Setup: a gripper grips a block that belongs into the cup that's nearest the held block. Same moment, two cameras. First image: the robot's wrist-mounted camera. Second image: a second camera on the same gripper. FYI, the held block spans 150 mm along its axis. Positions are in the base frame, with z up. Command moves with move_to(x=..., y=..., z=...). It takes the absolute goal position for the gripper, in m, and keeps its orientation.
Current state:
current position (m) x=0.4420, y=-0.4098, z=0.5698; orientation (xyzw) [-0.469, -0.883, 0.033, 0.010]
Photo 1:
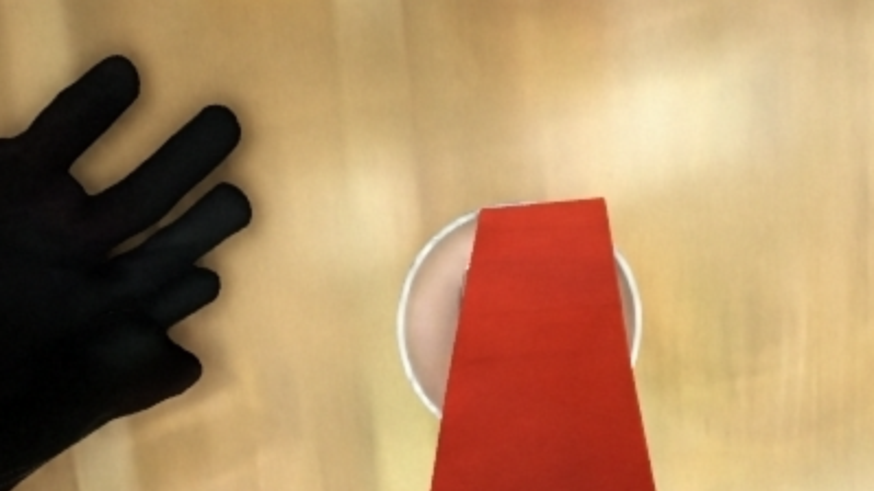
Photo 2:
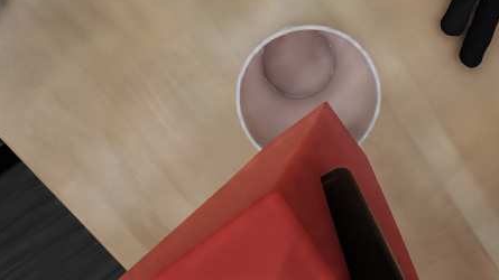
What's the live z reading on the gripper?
0.5698

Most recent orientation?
[-0.469, -0.883, 0.033, 0.010]
